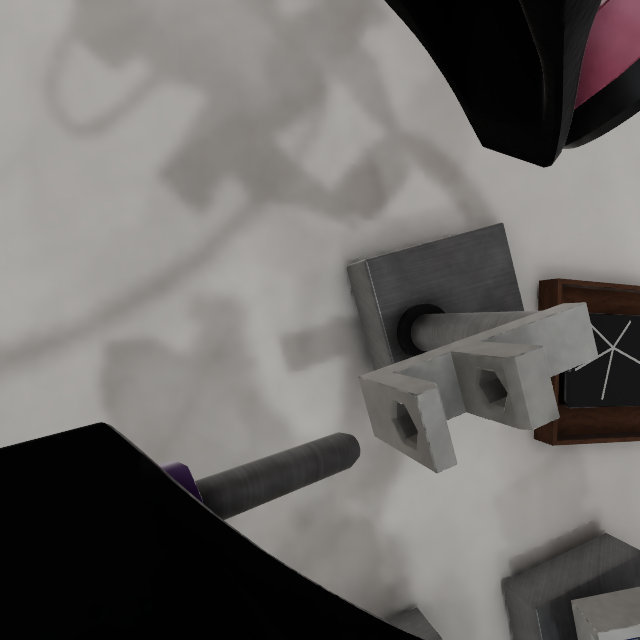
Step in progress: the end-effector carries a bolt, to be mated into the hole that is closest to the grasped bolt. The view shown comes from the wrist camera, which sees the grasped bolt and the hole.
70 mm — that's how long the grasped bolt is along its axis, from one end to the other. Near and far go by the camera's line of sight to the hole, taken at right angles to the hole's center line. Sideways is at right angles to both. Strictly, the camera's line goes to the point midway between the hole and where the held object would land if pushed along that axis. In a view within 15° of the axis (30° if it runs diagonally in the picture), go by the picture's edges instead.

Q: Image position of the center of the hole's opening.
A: (403, 424)
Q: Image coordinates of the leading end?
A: (352, 446)
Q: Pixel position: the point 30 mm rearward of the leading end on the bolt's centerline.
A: (230, 492)
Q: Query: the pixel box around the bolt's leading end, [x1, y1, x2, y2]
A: [342, 431, 362, 461]
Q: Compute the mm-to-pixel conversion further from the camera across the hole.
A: 1.6
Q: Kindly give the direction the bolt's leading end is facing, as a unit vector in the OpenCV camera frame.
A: [0.79, -0.10, 0.61]
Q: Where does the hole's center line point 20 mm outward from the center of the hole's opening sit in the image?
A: (325, 455)
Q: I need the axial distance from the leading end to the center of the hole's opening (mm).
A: 14 mm
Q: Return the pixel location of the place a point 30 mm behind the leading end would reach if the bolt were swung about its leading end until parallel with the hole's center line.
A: (221, 500)
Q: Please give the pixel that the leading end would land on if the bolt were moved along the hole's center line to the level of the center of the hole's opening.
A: (404, 425)
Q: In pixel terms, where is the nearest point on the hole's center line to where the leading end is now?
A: (351, 445)
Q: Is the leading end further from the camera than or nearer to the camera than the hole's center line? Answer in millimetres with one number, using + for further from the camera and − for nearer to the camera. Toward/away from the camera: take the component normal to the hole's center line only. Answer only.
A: 0
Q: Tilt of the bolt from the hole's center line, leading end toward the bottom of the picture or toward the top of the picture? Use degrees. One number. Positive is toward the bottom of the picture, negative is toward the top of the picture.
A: 1.2
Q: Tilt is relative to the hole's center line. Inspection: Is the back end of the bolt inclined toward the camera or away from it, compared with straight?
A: The back end is inclined 22.5° toward the camera.
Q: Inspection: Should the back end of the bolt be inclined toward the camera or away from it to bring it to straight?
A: The back end should be inclined 22.5° away from the camera.
